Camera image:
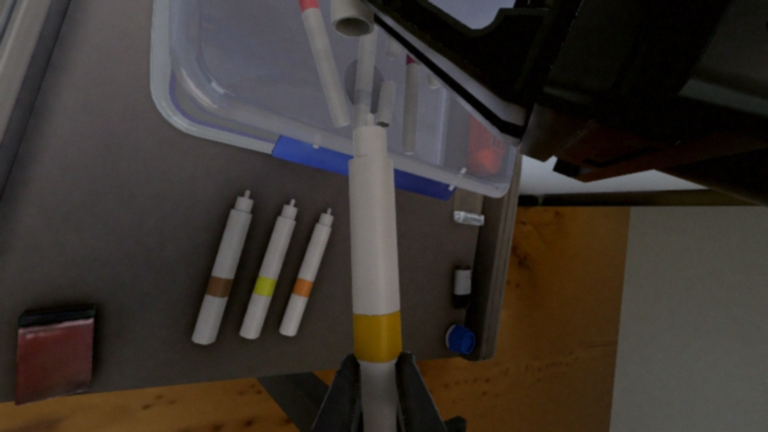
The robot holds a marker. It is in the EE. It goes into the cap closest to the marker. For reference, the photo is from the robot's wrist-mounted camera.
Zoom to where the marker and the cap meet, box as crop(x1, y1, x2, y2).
crop(220, 0, 540, 320)
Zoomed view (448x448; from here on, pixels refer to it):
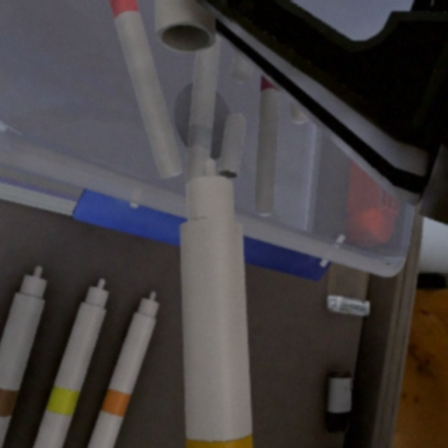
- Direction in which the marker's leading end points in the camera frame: [-0.04, -0.99, 0.12]
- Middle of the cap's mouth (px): (185, 38)
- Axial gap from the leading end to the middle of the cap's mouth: 28 mm
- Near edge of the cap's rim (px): (185, 24)
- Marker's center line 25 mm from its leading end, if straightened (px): (209, 270)
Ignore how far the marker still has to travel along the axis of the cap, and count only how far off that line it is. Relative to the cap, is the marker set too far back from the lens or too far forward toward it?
Too far forward toward the lens, 5 mm.
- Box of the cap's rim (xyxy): [161, 24, 209, 50]
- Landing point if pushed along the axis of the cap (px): (207, 27)
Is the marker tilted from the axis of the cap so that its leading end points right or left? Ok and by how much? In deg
1.5 degrees left
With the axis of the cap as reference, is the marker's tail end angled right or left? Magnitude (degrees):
1.5 degrees right
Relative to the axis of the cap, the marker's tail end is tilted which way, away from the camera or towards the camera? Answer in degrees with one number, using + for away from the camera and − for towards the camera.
-9.7
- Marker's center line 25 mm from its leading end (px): (212, 268)
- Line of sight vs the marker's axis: 65.3 degrees
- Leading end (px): (208, 158)
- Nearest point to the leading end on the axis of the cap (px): (187, 163)
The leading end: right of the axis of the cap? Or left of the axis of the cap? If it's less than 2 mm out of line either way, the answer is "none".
Right
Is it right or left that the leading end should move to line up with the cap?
Left
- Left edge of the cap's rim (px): (161, 37)
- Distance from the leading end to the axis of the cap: 7 mm
